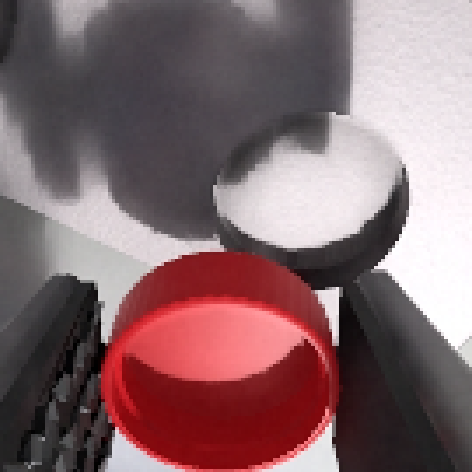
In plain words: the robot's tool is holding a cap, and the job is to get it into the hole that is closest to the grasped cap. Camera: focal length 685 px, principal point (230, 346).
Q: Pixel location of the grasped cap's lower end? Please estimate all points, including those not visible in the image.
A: (222, 340)
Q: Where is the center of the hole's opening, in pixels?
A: (310, 209)
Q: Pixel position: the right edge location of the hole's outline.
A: (409, 205)
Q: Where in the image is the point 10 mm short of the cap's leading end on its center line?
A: (220, 388)
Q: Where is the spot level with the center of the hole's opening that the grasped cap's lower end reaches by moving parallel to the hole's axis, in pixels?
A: (227, 255)
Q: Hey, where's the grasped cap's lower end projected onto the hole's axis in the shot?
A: (321, 291)
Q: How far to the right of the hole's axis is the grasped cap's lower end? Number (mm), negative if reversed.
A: -14
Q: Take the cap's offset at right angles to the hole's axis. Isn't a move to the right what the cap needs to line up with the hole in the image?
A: Yes
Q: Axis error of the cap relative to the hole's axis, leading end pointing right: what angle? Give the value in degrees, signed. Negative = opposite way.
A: -0.8
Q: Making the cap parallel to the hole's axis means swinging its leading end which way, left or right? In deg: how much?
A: 0.8° right
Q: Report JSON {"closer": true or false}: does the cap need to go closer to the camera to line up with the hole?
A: {"closer": true}
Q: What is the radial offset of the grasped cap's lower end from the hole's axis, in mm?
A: 16
